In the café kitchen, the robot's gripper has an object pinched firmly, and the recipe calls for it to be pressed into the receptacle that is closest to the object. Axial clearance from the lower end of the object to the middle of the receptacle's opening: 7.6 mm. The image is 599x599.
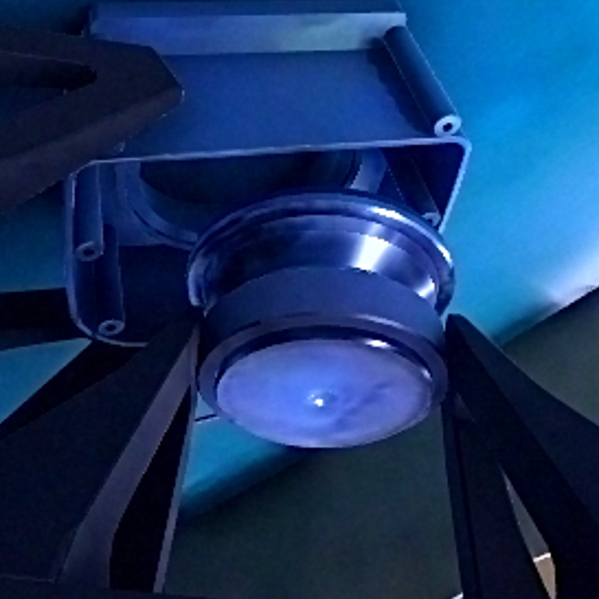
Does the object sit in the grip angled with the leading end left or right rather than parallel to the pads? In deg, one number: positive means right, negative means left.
-3
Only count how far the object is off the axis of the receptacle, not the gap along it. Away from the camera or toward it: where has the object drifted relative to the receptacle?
Away from it
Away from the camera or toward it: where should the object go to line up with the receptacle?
Toward it
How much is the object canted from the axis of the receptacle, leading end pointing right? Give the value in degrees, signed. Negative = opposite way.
13
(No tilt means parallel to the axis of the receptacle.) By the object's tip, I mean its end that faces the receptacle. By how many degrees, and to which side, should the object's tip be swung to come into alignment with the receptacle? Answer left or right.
13 degrees, left
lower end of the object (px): (318, 273)
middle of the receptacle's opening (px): (264, 251)
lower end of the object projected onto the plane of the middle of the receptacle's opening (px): (309, 244)
